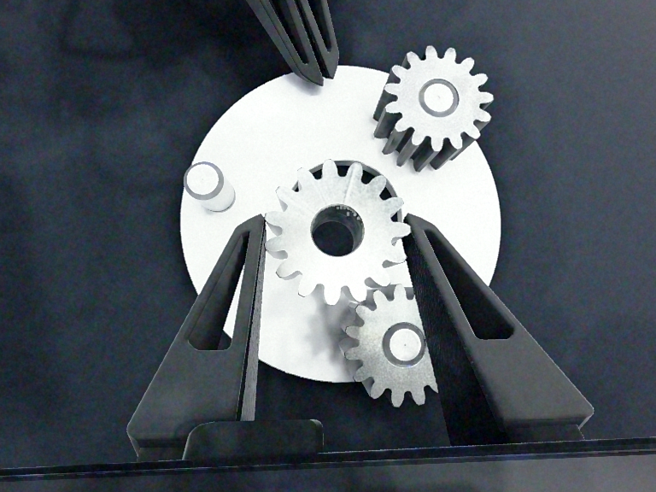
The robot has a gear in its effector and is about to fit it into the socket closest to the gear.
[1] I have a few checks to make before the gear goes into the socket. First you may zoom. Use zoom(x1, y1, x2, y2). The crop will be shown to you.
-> zoom(210, 90, 490, 370)
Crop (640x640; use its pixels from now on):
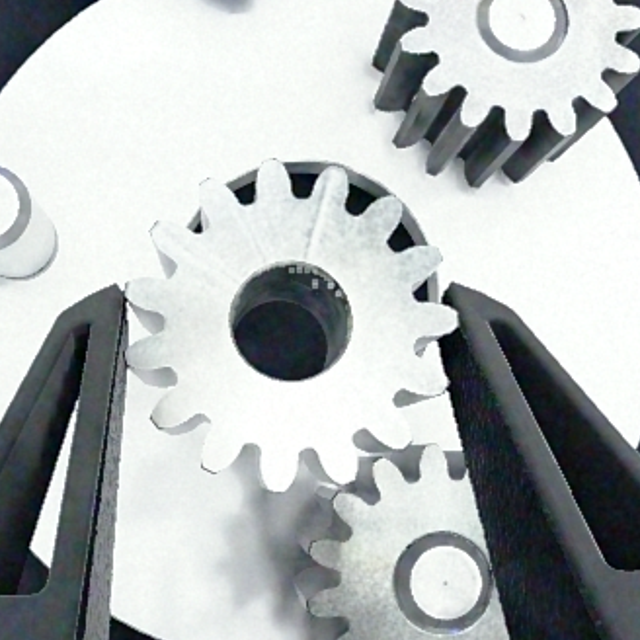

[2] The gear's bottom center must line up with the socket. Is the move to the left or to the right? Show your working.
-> Bottom at (279, 348), socket at (305, 290)
Gap along the axis ≈ 26.5 mm
Pushed straight in, it lands at (270, 365)
Its miss has a component of 35.6 px to the left
Scale that way ≈ 5.39 px/mm
Offset = 35.6 / 5.39 = 6.6 mm
=> right

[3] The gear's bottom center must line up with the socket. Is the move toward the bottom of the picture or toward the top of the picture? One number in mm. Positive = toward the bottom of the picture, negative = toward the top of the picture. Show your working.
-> Bottom at (279, 348), socket at (305, 290)
Gap along the axis ≈ 26.5 mm
Pushed straight in, it lands at (270, 365)
Its miss has a component of 75.7 px toward the bottom of the picture
Scale that way ≈ 5.35 px/mm
Offset = 75.7 / 5.35 = 14.1 mm
=> -14.1

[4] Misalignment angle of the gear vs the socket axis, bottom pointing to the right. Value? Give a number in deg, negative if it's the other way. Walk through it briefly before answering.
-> Bottom at (279, 348)
20 mm back along its center line: (287, 328)
If it were straight, that would be at (288, 330)
The difference has a component of 0.9 px to the left
At about 7.6 px/mm, that's 0.9 / 7.6 = 0.1 mm
Its upper end leans asin(0.1 / 20) = 0° that way
=> 0

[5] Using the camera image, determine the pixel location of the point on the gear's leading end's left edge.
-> (141, 347)

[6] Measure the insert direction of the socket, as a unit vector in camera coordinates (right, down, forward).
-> [-0.05, 0.11, 0.99]

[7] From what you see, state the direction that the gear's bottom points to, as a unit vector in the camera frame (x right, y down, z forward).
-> [-0.05, 0.12, 0.99]

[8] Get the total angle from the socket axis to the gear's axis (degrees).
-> 1°
